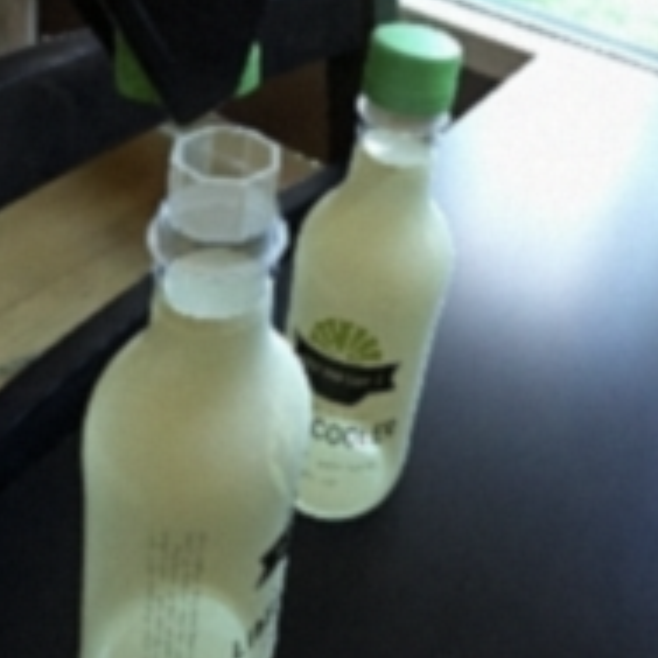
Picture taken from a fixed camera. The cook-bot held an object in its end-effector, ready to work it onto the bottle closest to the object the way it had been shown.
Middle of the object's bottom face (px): (189, 82)
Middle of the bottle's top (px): (227, 153)
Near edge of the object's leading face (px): (184, 105)
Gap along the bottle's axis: 8.7 mm
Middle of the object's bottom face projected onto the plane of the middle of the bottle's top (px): (186, 122)
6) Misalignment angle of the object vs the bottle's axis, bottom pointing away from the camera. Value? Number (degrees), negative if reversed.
-8.8
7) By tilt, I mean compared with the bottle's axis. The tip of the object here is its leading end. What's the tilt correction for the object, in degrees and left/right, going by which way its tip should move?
5.7° left
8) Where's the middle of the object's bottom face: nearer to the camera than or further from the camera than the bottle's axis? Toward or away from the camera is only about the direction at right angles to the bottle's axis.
Further
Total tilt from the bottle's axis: 10.5°
